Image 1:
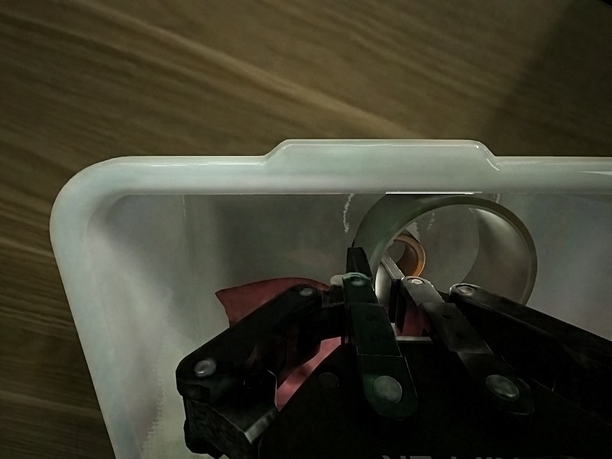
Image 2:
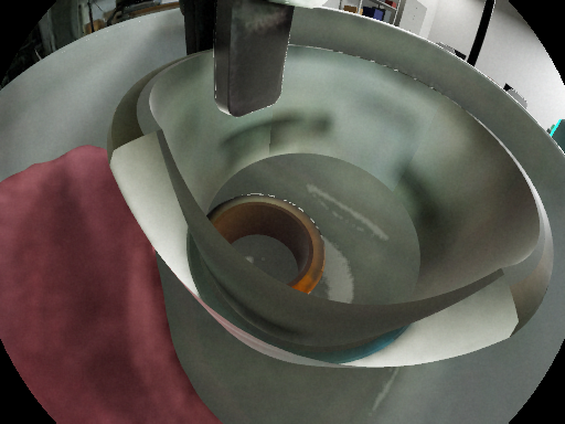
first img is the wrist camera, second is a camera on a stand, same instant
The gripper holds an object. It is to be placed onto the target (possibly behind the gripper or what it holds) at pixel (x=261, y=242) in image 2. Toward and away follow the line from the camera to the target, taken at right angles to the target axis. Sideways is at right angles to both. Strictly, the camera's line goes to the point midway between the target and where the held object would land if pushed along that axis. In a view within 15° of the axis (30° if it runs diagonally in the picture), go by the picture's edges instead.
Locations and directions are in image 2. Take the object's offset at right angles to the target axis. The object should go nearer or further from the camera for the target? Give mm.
Nearer, 7.7 mm.
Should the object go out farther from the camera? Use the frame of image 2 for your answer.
No
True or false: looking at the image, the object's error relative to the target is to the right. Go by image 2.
True
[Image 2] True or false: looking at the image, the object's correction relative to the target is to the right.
False
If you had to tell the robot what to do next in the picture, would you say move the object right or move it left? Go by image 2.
I'd say move it left.
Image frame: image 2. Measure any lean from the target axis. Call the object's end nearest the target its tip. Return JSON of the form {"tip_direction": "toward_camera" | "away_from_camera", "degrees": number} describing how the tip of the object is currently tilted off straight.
{"tip_direction": "toward_camera", "degrees": 3}
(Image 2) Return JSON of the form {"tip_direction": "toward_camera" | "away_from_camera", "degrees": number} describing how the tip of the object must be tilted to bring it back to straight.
{"tip_direction": "away_from_camera", "degrees": 3}
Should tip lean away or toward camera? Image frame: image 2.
away
